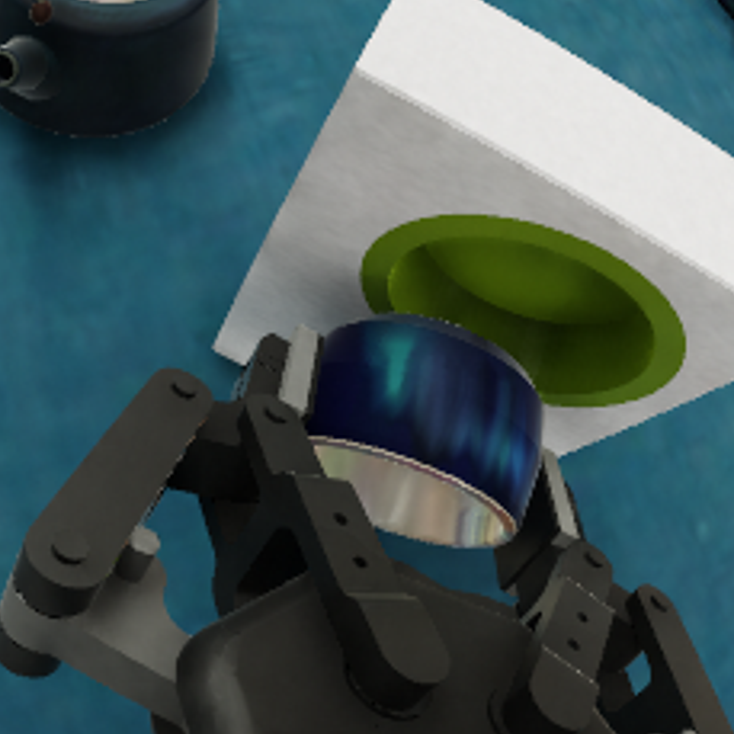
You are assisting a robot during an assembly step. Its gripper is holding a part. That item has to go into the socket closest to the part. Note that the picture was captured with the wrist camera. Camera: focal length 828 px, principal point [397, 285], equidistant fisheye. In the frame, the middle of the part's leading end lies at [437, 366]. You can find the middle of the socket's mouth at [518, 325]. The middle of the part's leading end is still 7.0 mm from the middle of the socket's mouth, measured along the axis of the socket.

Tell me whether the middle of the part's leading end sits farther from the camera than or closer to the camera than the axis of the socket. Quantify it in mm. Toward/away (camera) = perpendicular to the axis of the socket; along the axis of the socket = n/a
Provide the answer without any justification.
20.3 mm farther
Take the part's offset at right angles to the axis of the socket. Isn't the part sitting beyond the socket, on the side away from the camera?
Yes
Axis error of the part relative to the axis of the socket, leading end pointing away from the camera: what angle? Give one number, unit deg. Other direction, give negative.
0
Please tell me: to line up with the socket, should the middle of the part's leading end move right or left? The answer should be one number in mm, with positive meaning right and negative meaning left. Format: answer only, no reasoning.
15.5
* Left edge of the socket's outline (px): [387, 281]
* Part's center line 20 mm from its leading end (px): [412, 437]
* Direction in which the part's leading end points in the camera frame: [0.32, -0.81, 0.50]
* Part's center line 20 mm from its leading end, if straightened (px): [412, 436]
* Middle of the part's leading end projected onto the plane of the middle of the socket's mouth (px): [445, 343]
